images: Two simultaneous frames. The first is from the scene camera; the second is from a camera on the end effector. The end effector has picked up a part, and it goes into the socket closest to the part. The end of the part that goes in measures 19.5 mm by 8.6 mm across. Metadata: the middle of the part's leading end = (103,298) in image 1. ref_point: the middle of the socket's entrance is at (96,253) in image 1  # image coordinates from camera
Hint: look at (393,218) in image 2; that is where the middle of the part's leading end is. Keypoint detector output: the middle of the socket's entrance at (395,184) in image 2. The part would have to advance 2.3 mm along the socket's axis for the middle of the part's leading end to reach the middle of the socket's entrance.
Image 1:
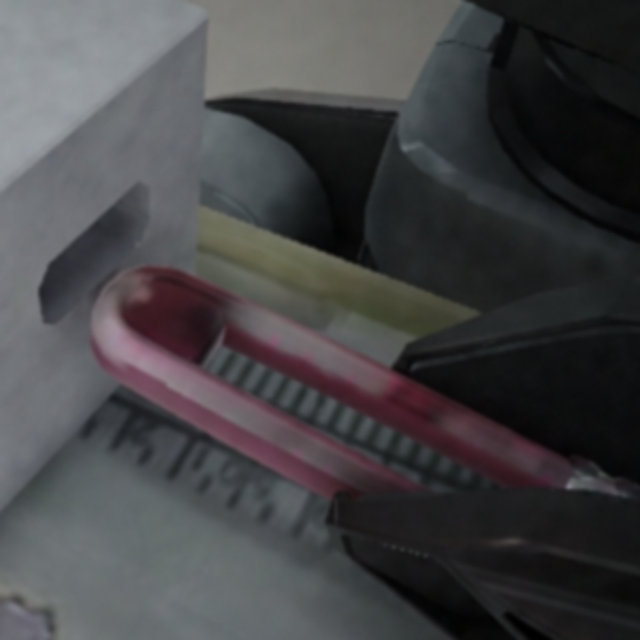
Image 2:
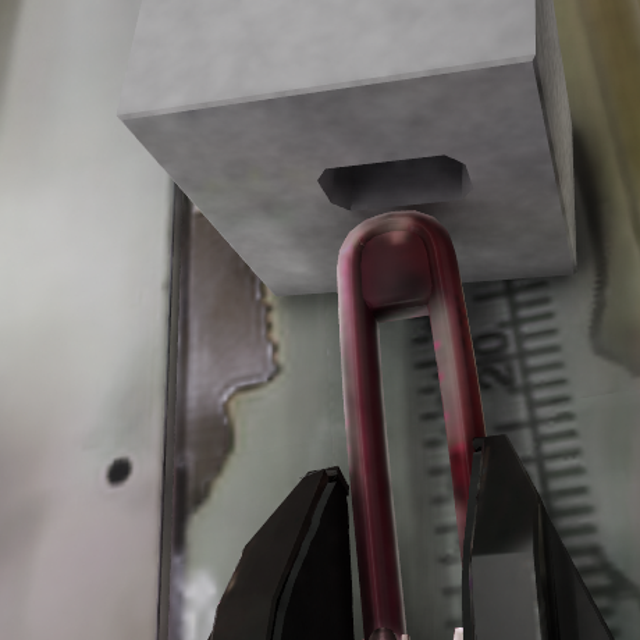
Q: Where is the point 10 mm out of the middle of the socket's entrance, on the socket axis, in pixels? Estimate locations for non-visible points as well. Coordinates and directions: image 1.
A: (156,287)

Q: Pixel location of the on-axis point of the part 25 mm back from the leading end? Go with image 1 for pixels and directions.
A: (267,383)

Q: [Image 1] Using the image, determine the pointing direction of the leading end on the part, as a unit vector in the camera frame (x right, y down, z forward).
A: [-0.85, -0.44, 0.28]

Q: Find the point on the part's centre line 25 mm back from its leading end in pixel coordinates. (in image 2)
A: (408,366)

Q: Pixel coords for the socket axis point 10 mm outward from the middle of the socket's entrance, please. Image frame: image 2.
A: (391,240)

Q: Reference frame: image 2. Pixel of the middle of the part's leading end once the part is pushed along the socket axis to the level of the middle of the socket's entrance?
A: (394,205)

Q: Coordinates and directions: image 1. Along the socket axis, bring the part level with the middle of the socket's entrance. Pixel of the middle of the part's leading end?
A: (90,290)

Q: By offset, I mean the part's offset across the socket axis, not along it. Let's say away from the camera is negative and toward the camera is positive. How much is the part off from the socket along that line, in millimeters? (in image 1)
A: -4 mm

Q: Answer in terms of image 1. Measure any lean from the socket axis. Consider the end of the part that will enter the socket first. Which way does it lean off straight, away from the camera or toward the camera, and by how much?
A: Toward the camera, 9°

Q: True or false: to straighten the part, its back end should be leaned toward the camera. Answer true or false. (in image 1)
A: true

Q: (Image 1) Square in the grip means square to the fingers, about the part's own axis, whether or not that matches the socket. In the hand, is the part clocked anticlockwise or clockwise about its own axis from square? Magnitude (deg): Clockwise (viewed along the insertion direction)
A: 6° clockwise

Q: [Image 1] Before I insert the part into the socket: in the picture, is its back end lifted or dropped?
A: Lifted

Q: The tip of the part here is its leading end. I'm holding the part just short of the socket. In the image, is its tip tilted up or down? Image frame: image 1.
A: Down

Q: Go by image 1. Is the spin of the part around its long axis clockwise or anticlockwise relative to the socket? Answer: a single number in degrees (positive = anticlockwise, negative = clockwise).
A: -5
